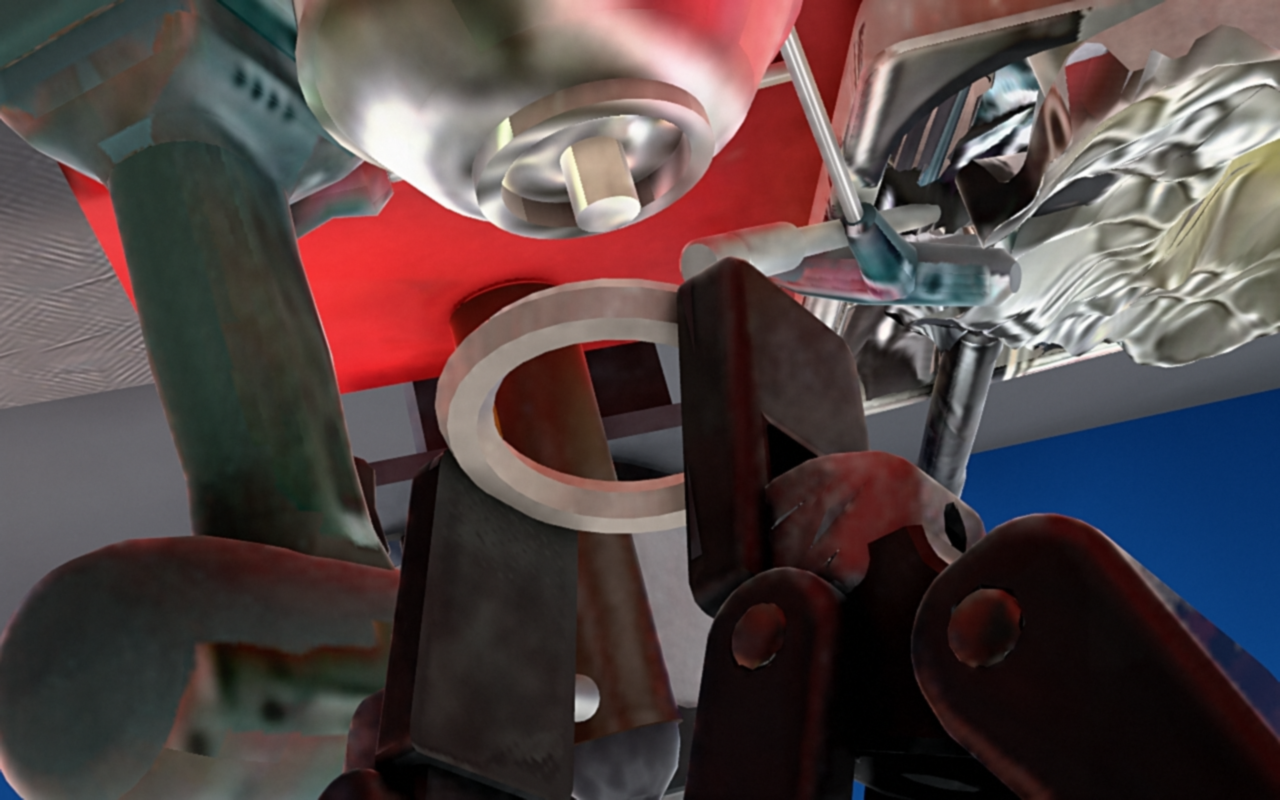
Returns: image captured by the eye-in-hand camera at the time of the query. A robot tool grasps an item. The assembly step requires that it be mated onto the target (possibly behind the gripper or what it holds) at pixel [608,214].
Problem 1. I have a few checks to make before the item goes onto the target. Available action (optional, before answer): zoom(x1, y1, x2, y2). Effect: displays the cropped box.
zoom(290, 70, 860, 640)
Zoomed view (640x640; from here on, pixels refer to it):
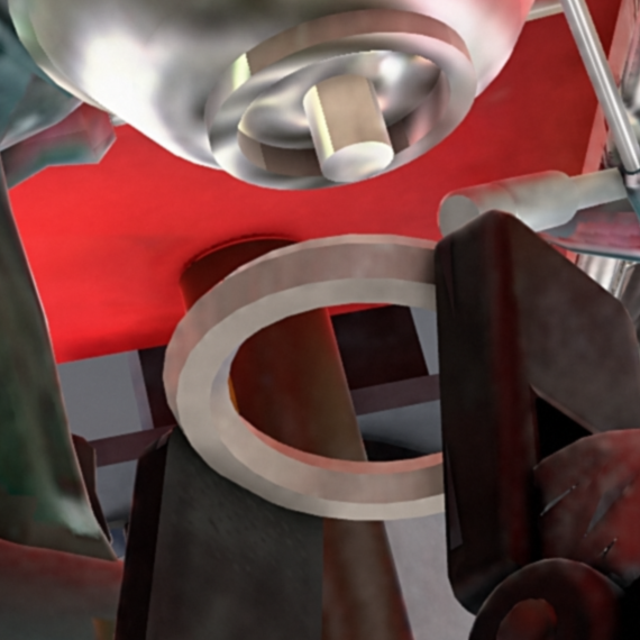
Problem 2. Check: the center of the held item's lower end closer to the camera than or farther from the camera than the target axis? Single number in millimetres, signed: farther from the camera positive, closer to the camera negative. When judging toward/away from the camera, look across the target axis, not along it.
-1
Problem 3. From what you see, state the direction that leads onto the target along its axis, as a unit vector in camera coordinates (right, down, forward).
[-0.25, -0.91, 0.34]
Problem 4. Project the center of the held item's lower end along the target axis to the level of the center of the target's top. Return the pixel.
[317, 170]
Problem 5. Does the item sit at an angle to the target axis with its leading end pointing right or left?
right
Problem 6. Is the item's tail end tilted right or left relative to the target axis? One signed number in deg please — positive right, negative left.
-11.7
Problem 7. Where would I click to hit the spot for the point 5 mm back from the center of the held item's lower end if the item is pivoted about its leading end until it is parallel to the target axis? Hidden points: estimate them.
[383, 414]
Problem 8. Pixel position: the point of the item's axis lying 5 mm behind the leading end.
[371, 408]
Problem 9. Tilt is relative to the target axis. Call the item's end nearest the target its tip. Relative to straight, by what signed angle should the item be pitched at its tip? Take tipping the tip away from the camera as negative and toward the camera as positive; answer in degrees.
+21.3°
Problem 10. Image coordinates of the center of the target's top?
[357, 162]
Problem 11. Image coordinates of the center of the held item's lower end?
[371, 369]
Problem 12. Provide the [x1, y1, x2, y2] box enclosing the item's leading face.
[173, 227, 568, 483]
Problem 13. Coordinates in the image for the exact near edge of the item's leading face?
[346, 227]
